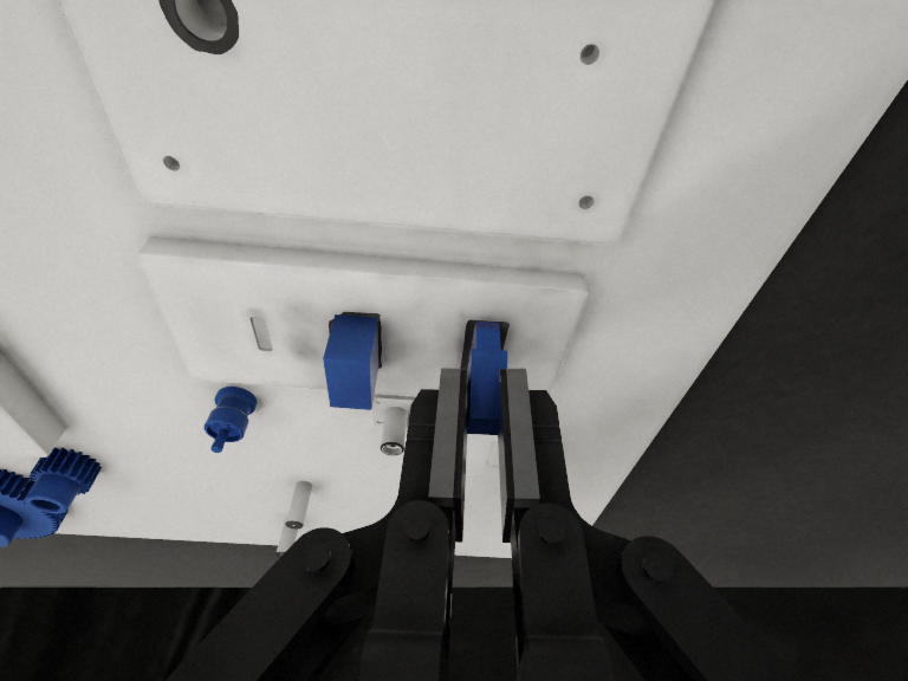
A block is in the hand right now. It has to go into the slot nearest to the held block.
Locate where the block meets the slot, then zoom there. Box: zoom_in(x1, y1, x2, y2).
zoom_in(380, 280, 580, 480)
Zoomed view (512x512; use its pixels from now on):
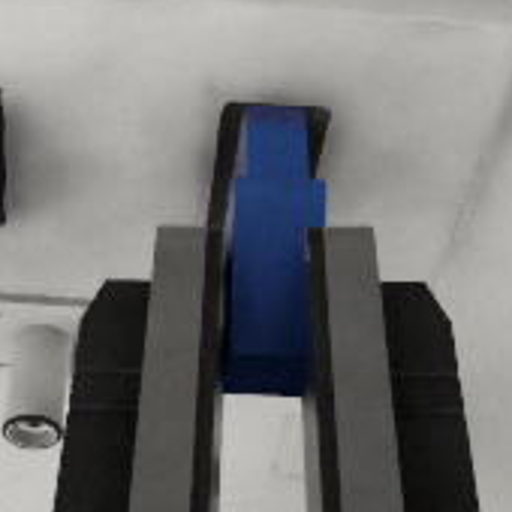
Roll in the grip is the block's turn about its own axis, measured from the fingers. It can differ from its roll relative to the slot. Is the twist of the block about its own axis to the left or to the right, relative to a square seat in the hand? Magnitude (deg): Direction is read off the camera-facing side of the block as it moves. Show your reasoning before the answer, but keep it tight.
Across its leading end, its midline runs from (236, 153) to (293, 156)
Square in the fingers, that would run from (236, 155) to (293, 154)
So it's rolled about 6° to the right
Answer: right, 6 degrees
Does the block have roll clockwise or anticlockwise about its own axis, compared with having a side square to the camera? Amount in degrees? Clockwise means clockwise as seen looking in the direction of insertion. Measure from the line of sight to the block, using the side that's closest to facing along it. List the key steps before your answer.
Across its leading end, its midline runs from (236, 153) to (293, 156)
Square to the camera, that would run from (236, 155) to (293, 154)
So it's rolled about 8° clockwise
Answer: clockwise, 8 degrees
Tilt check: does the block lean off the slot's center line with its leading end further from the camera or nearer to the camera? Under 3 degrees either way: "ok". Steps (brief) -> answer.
If it were straight, the block would be seen about 46° from end-on
It's seen about 56° from end-on
Its tail end leans 56 - 46 = 10° further from the camera, so its leading end points nearer to the camera
Answer: nearer
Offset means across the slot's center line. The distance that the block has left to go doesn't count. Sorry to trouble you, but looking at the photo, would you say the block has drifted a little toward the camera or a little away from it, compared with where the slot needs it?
toward
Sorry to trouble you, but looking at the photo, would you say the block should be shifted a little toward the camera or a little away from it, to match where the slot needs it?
away
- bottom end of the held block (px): (264, 155)
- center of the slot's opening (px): (263, 179)
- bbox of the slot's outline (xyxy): [221, 117, 308, 235]
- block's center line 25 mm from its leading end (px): (268, 362)
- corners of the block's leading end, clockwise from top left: (245, 104), (305, 108), (281, 199), (228, 196)
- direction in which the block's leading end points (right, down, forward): [0.02, -0.83, 0.56]
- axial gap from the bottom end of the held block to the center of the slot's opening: 1.7 mm
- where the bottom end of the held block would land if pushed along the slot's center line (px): (264, 144)
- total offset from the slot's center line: 5.8 mm
